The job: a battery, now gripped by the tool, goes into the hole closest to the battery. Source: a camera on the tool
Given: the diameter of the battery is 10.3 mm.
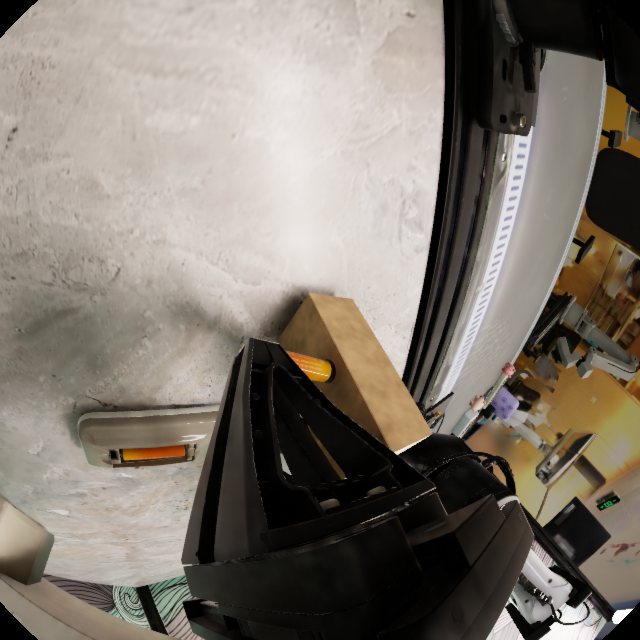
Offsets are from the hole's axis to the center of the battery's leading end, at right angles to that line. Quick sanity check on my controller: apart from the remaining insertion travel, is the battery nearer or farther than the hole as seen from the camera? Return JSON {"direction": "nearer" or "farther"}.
{"direction": "nearer"}
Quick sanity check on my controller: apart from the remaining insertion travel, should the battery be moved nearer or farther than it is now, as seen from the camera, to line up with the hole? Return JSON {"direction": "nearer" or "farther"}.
{"direction": "farther"}
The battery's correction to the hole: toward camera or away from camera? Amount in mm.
Away from camera, 1.6 mm.
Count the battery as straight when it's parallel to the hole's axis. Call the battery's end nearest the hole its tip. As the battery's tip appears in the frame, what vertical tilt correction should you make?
Tip tilted up
